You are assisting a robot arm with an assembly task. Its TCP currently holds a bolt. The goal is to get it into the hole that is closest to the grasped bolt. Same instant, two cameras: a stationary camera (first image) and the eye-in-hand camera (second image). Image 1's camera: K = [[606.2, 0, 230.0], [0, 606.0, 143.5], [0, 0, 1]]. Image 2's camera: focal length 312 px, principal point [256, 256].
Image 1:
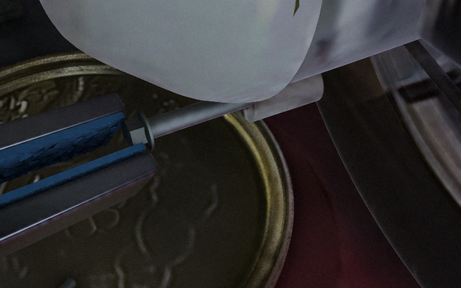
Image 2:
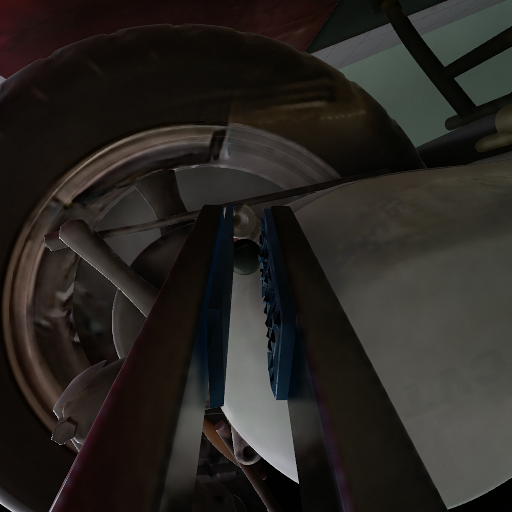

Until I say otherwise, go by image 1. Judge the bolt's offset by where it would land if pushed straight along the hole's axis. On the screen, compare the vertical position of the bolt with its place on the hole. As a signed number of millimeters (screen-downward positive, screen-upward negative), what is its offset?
-0.7 mm

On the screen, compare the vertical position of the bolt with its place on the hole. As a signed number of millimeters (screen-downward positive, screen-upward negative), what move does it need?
+0.7 mm

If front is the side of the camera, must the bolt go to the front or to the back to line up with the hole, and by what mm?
To the back, 10.6 mm.

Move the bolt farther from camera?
Yes

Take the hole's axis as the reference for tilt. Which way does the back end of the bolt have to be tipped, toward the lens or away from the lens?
Away from the lens

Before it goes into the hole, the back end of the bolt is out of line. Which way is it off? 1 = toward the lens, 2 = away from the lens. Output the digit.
1
